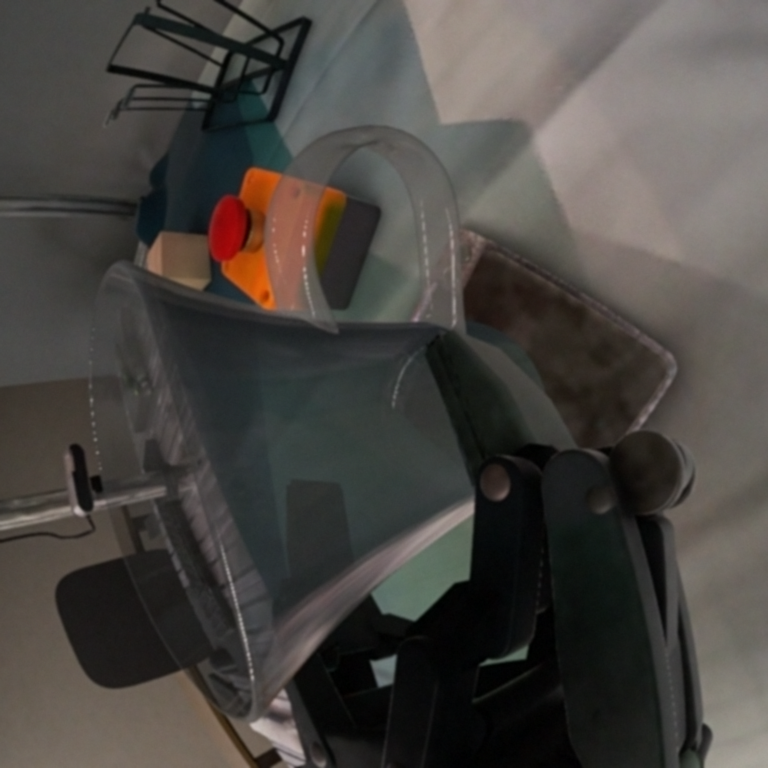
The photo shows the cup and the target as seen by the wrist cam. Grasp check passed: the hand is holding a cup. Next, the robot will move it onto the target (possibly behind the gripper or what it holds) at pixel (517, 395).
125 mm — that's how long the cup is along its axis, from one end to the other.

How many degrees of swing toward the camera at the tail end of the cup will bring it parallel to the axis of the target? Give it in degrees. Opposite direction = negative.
-1

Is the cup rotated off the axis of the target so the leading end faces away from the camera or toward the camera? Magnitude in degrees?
away, 1°

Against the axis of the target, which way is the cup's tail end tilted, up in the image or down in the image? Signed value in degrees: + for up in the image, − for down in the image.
-1

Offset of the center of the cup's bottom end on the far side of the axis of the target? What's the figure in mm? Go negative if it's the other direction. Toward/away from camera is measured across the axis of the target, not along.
+11.8

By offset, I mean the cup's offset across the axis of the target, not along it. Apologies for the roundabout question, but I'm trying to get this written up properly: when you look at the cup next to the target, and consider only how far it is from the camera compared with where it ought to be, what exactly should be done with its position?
Move it closer to the camera

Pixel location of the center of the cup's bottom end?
(464,410)

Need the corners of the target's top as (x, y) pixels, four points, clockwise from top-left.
(483,244), (675,367), (538,542), (398,413)

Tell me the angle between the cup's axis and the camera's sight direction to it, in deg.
30°

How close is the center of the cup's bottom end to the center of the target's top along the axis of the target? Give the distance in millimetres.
28.7 mm

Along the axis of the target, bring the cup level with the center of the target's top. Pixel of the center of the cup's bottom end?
(495,400)
